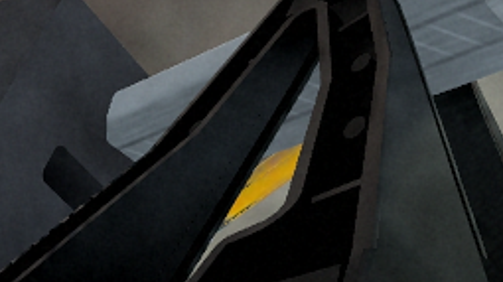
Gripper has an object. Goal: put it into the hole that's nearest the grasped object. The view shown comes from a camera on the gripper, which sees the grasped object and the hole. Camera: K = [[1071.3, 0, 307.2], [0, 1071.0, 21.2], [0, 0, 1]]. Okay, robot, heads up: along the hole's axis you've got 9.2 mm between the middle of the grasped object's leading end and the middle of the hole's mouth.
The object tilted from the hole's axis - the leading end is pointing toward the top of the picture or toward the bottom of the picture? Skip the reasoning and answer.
Down
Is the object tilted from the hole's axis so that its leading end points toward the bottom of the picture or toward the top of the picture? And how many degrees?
9° down
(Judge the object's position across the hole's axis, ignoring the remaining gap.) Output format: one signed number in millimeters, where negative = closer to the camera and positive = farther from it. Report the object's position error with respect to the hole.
2.6
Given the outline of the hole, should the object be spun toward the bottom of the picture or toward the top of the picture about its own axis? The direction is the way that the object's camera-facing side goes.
Up
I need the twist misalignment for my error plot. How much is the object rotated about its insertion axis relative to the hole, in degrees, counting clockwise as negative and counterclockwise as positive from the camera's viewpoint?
5°
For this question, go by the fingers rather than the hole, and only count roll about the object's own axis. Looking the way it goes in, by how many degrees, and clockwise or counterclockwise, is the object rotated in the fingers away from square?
It's rotated 5° counterclockwise away from square.
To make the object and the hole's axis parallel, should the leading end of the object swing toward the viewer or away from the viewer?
Toward
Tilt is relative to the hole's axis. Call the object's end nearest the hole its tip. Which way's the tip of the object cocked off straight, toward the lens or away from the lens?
Away
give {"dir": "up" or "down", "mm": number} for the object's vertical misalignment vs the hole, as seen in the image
{"dir": "up", "mm": 7.5}
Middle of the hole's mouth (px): [89, 199]
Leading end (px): [134, 147]
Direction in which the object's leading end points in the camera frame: [-0.77, 0.34, 0.53]
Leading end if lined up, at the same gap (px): [130, 193]
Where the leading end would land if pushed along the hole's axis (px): [95, 153]
